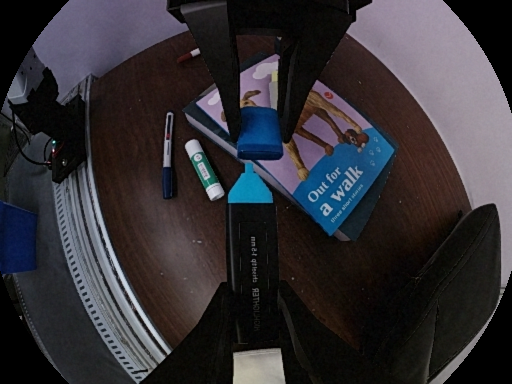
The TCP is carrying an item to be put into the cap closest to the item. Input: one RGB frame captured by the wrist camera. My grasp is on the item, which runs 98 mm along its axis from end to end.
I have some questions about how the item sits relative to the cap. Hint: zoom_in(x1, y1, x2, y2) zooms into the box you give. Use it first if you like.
zoom_in(210, 120, 310, 220)
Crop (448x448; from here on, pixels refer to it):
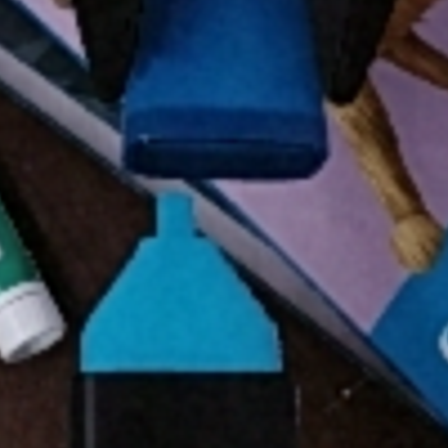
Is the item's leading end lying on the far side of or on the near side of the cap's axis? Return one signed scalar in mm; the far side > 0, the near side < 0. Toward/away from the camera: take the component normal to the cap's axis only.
0.1
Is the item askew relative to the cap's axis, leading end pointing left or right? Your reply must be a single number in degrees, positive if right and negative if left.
0
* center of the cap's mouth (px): [226, 160]
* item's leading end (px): [175, 191]
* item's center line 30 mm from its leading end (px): [182, 422]
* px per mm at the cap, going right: 7.7
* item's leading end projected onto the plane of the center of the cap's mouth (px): [174, 163]
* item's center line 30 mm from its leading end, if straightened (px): [181, 425]
